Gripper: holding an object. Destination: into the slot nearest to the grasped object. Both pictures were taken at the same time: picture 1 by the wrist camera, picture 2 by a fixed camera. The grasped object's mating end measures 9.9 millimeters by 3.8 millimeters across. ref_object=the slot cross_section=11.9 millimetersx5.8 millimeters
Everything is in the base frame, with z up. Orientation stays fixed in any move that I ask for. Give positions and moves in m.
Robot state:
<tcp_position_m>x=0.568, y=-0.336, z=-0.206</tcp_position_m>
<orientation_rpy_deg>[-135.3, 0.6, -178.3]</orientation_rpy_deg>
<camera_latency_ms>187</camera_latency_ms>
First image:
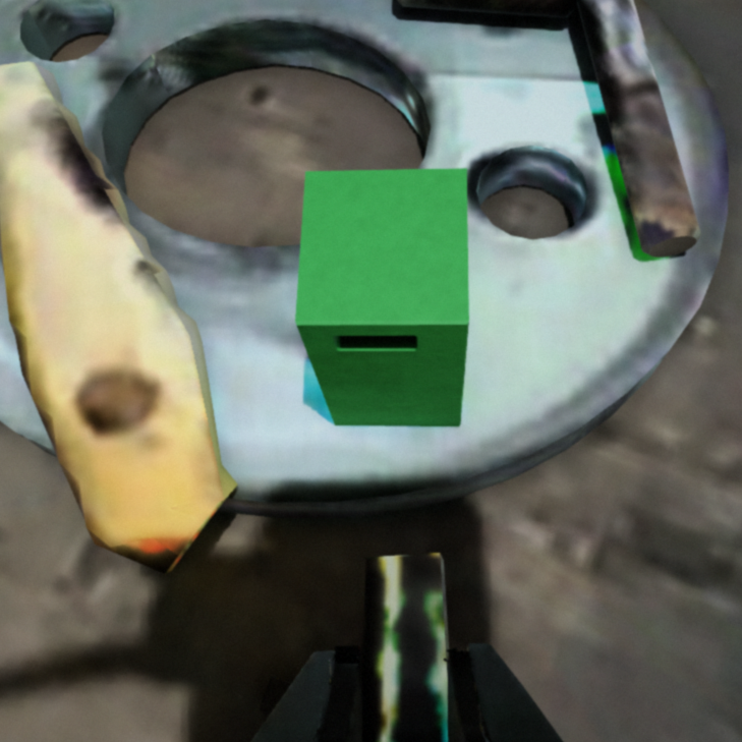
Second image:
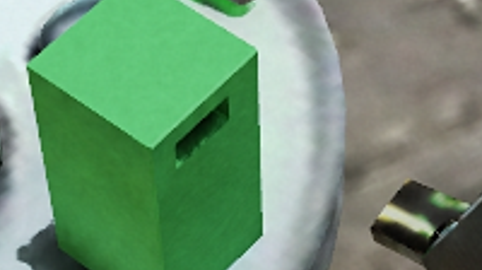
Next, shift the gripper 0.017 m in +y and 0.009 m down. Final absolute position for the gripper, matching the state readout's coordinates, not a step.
x=0.568, y=-0.319, z=-0.215
